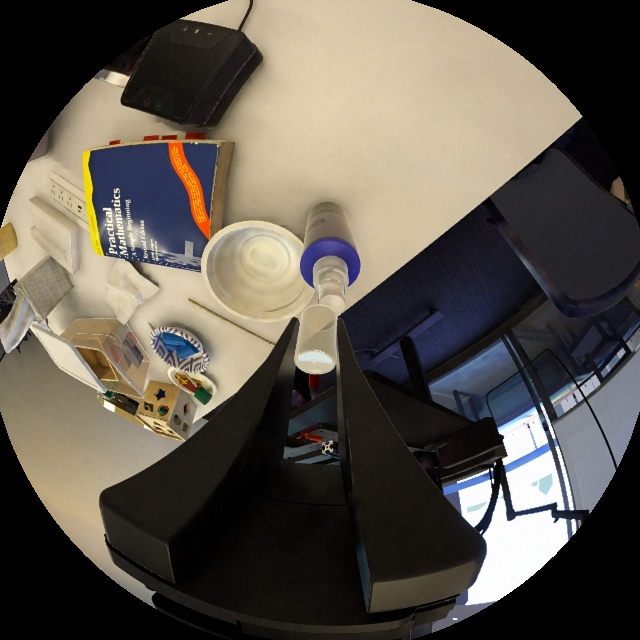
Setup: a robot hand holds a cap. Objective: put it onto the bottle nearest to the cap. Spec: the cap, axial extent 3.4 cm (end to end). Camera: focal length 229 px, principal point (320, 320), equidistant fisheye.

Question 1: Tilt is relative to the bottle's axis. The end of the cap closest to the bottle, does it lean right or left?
It leans right.
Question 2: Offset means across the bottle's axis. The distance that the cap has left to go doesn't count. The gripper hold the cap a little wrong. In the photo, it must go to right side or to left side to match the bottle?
Right side
